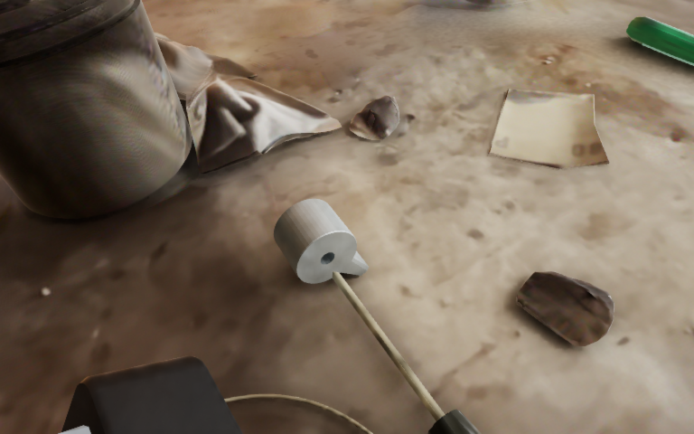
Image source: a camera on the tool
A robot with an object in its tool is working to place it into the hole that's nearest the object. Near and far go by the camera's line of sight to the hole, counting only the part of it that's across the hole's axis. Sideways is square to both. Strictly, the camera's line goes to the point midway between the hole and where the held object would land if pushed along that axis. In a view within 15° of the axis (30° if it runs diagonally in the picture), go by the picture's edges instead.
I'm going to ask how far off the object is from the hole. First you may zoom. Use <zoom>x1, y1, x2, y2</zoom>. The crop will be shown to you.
<zoom>280, 210, 380, 310</zoom>
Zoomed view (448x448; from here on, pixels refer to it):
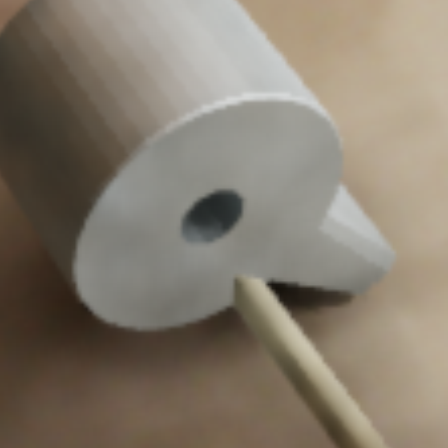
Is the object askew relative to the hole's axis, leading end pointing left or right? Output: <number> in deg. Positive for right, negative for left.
-1
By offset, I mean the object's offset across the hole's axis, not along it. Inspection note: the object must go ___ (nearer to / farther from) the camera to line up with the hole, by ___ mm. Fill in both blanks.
Nearer to, 6.5 mm
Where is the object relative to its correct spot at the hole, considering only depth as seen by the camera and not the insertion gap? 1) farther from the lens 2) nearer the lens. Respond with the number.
1
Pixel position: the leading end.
[234, 274]
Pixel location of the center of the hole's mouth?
[212, 217]
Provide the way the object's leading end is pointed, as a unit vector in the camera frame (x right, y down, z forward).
[-0.51, -0.59, 0.63]
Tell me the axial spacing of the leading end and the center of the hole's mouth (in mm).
2.8
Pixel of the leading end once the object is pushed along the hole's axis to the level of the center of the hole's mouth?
[221, 256]
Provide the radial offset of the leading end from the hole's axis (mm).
6.6
